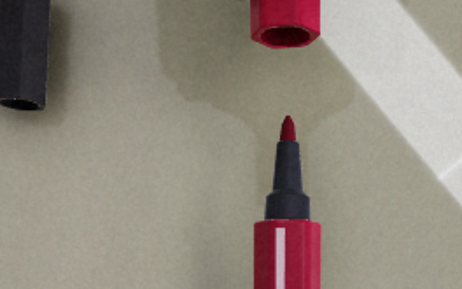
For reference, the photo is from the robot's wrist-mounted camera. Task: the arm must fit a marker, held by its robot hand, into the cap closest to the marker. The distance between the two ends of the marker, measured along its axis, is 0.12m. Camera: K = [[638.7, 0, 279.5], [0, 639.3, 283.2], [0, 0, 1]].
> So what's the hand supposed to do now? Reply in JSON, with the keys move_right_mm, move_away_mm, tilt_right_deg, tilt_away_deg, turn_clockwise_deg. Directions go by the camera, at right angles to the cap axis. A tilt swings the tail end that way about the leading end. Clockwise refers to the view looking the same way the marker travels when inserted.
{"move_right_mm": -0.3, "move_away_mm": 0.4, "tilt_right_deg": 1, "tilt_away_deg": 1, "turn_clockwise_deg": 0}

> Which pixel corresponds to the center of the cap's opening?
[285, 37]

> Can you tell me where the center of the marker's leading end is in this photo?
[288, 115]

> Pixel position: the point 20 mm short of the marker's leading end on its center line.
[287, 237]

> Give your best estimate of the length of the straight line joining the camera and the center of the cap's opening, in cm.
11.2 cm

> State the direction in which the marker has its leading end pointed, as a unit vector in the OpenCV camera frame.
[0.01, -1.00, 0.01]

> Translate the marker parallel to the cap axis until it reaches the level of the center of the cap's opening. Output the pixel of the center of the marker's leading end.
[287, 36]
